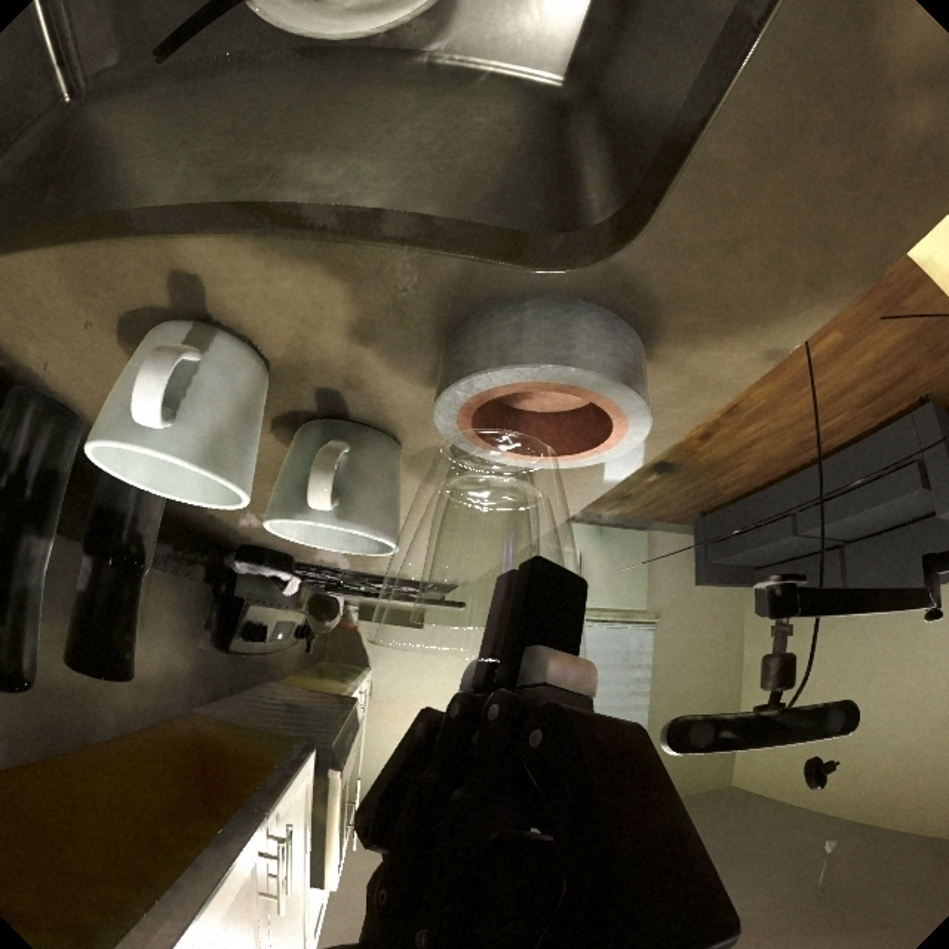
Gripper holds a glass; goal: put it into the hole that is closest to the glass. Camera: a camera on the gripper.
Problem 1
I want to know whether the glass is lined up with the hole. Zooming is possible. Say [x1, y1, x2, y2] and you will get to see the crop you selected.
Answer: [220, 270, 680, 730]
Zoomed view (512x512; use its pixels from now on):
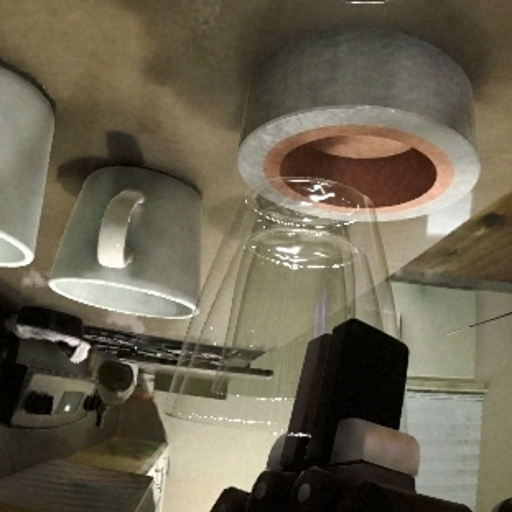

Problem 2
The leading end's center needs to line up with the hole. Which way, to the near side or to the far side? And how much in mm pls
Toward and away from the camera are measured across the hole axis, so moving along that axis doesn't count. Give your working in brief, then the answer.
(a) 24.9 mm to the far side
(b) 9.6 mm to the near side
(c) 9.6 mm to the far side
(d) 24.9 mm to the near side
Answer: Leading end at (307, 203), hole at (358, 176)
Gap along the axis ≈ 16.6 mm
Pushed straight in, it lands at (310, 161)
Its miss has a component of 12.1 px to the near side
Scale that way ≈ 1.26 px/mm
Offset = 12.1 / 1.26 = 9.6 mm
Final answer: c

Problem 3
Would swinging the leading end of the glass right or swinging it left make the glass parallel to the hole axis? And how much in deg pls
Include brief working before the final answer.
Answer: Leading end at (307, 203)
50 mm back along its center line: (295, 348)
If it were straight, that would be at (294, 348)
The difference has a component of 0.9 px right
At about 3.13 px/mm, that's 0.9 / 3.13 = 0.3 mm
Its rear end leans asin(0.3 / 50) = 0° that way
Final answer: 0°

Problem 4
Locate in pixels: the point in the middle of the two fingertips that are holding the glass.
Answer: (359, 341)

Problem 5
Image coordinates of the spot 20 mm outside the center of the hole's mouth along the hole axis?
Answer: (356, 226)

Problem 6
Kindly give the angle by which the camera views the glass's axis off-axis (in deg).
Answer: 67

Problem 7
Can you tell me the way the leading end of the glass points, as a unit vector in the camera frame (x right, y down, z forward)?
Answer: [0.09, -0.93, 0.35]

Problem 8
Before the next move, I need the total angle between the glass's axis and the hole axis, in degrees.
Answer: 0
